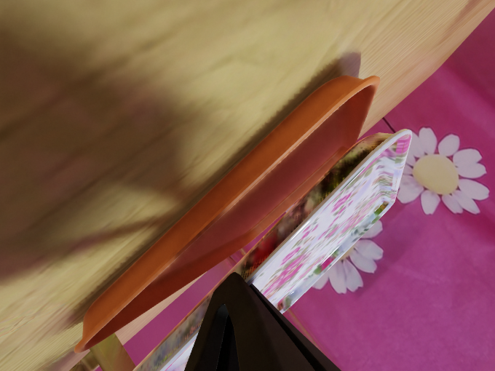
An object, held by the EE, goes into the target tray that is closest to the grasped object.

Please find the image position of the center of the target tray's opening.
(278, 205)
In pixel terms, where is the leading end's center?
(305, 255)
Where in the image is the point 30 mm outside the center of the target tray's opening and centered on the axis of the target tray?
(297, 228)
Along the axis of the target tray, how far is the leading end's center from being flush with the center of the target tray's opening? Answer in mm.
53.4 mm
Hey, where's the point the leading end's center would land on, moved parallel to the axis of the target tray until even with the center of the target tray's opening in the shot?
(270, 212)
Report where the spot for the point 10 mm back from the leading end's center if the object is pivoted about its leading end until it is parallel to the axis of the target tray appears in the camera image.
(312, 263)
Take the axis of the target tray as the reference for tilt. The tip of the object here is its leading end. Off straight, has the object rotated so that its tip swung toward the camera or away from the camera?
Away from the camera
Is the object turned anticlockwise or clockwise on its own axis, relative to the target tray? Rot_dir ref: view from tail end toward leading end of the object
clockwise
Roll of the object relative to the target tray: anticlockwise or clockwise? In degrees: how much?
2° clockwise
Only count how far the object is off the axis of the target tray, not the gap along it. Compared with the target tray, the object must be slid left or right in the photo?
Right
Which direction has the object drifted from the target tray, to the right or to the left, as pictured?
It has drifted to the left.
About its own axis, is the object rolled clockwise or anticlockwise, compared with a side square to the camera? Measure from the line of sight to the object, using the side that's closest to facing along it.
anticlockwise
